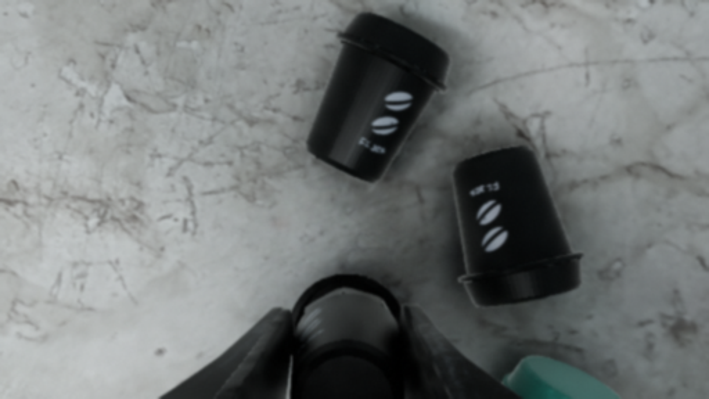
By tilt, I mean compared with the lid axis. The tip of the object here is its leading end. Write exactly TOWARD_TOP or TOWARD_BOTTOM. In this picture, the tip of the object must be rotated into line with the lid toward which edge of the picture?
TOWARD_BOTTOM

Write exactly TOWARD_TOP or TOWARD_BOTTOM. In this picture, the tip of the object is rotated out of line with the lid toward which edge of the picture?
TOWARD_TOP
